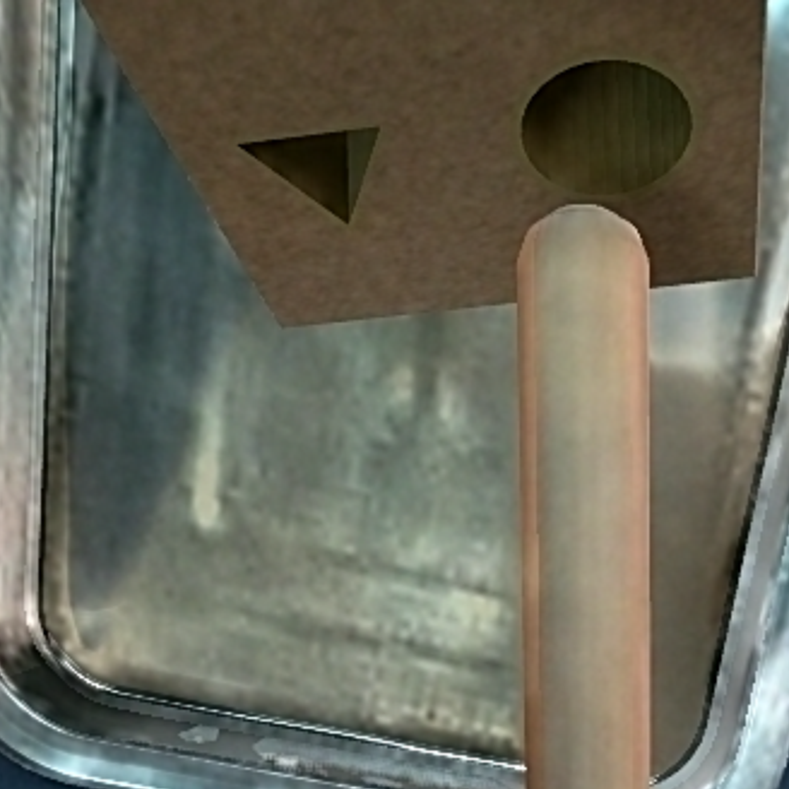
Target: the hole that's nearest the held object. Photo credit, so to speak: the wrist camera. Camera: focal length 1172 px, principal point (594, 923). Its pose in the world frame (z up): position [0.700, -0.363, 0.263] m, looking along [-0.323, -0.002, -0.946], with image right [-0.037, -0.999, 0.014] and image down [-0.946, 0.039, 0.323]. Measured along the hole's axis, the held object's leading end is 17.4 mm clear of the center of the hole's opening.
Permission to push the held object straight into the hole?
Not yet. Swing the held object's back end 2° to the right and 14° toward the viewer, pivoting on its leading end. Move the held object 3 mm to the right and 7 mm away from the viewer. Then push it straight in.
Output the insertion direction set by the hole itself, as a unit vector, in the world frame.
[0.90, 0.00, -0.43]
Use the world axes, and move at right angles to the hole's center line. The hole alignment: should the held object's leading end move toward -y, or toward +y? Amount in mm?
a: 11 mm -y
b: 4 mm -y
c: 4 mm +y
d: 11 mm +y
b
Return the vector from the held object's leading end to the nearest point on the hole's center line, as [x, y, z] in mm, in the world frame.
[-3.1, -3.6, -6.6]
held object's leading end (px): (582, 219)
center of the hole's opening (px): (606, 132)
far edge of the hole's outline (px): (608, 195)
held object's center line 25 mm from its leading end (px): (584, 441)
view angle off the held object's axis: 67°
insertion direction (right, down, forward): [-0.04, -0.99, 0.11]
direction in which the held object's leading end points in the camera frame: [-0.01, -0.99, -0.13]
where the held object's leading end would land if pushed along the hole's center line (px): (576, 85)
